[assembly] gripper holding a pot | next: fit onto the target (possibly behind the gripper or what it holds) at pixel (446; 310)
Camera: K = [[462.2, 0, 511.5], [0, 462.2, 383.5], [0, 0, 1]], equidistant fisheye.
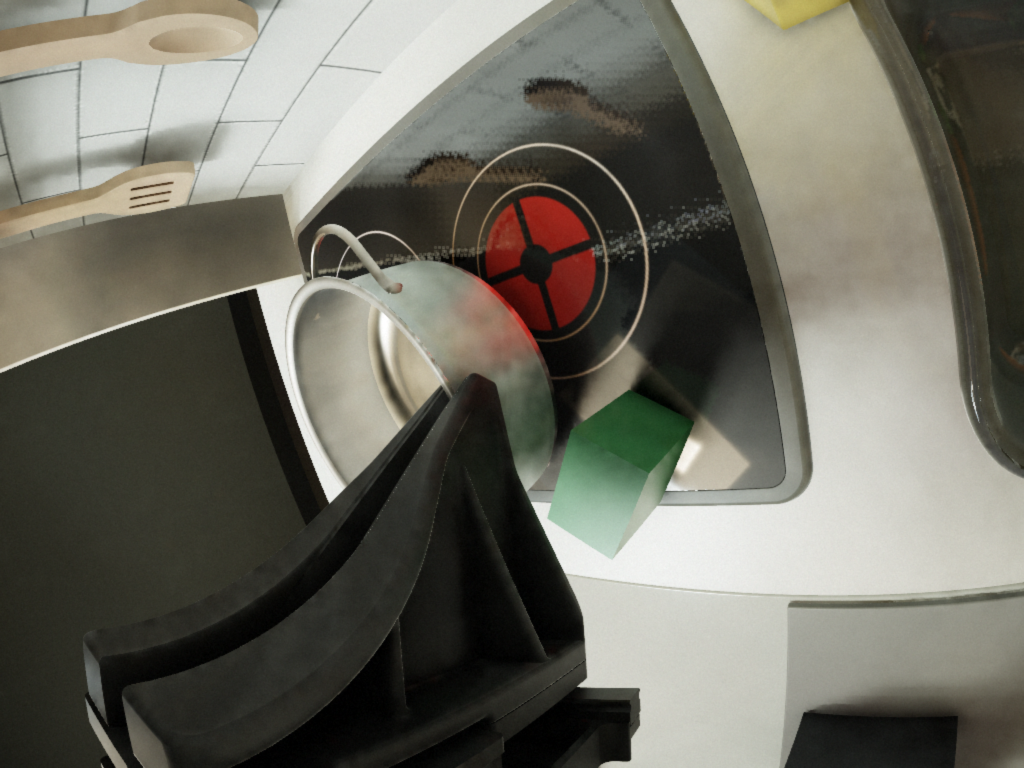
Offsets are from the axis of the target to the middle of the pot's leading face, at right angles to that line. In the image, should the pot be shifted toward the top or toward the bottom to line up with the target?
Toward the top

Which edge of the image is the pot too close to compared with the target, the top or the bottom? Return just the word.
bottom

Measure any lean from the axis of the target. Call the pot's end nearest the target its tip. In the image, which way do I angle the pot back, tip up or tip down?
Tip down

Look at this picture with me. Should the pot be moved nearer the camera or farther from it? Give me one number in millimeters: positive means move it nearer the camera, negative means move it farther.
-4.8 mm
